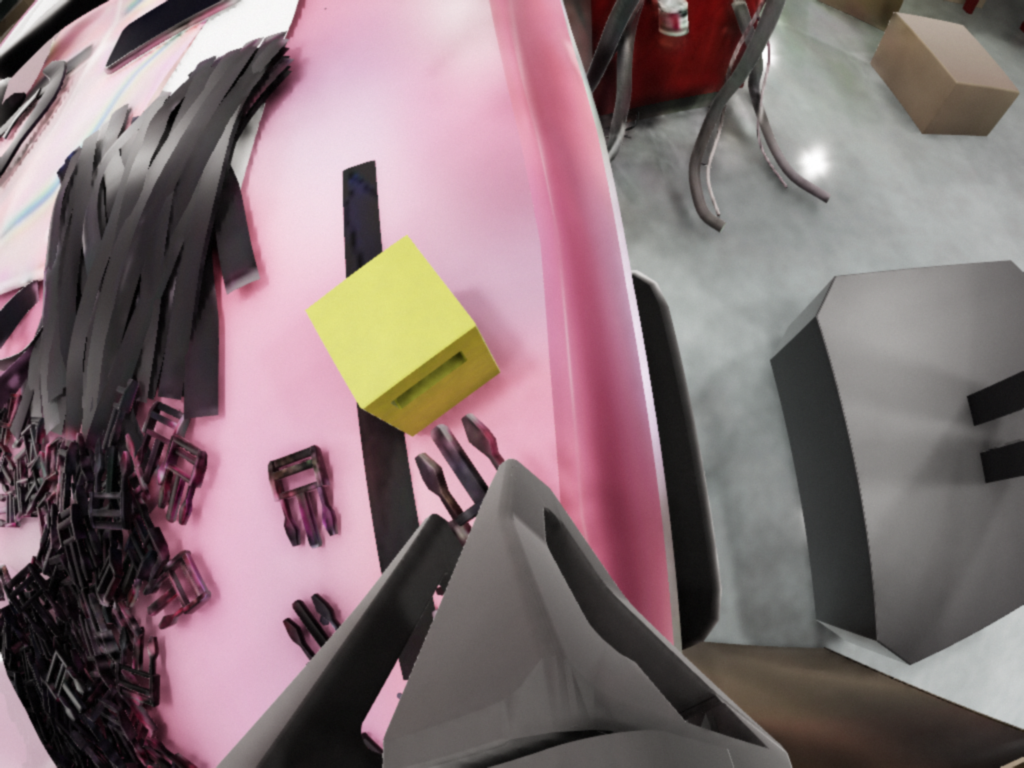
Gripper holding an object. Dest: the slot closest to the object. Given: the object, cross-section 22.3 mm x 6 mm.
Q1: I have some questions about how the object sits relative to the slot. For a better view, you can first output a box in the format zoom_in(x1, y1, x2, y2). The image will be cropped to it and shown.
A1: zoom_in(260, 260, 530, 530)
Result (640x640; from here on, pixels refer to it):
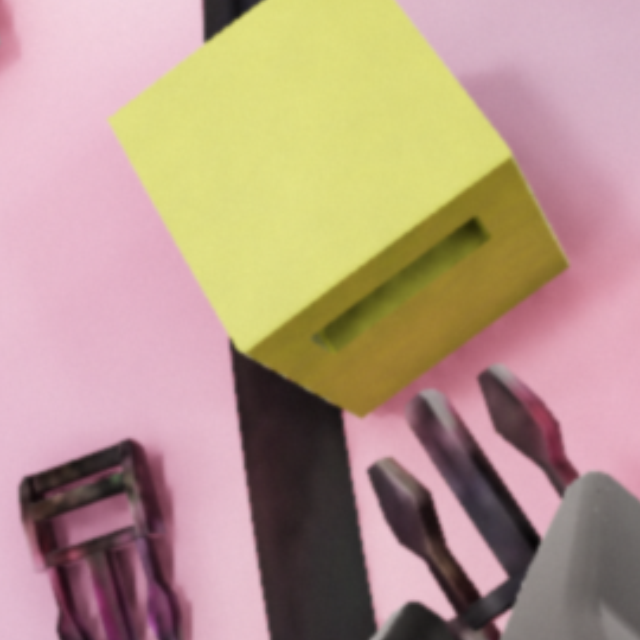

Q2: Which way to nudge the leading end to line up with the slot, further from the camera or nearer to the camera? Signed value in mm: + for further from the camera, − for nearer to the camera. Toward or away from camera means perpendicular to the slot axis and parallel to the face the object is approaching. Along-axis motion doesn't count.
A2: 19.6

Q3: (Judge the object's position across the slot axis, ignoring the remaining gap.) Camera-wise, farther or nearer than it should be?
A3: Nearer

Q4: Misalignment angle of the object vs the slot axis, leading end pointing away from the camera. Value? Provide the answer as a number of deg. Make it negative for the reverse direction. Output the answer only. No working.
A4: -3.9

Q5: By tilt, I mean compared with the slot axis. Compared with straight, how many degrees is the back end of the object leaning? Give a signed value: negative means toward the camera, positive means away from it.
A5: +3.9°

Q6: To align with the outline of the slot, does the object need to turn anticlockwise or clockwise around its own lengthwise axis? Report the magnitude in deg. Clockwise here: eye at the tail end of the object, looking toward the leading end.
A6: clockwise, 20.5°
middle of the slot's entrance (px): (402, 286)
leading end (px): (419, 397)
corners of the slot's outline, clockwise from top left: (308, 338), (476, 214), (492, 237), (333, 355)
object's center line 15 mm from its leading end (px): (500, 520)
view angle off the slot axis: 66.8°
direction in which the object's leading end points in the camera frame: [-0.56, -0.79, 0.24]
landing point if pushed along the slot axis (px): (323, 253)
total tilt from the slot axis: 4.1°
